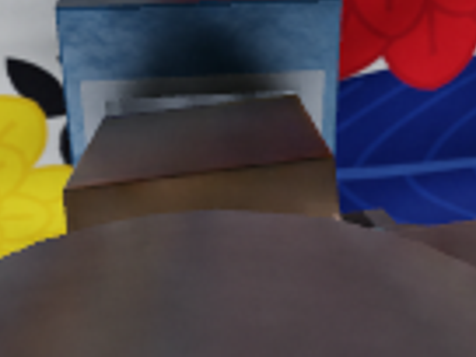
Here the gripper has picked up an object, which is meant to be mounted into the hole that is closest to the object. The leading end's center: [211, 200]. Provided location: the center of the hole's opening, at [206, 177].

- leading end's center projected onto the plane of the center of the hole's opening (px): [210, 177]
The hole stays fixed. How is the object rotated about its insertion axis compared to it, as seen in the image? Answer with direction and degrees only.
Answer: counterclockwise 5 degrees
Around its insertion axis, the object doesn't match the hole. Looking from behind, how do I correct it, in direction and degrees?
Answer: Clockwise by 5°
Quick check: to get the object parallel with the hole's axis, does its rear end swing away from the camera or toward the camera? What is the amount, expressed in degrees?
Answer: away, 18 degrees
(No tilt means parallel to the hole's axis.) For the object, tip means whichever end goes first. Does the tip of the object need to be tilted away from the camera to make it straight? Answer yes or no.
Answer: no
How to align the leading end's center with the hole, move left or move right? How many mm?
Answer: left, 1.1 mm
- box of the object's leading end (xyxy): [102, 92, 317, 308]
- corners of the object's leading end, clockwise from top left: [102, 116], [297, 92], [317, 282], [125, 308]
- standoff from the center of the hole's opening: 10.6 mm
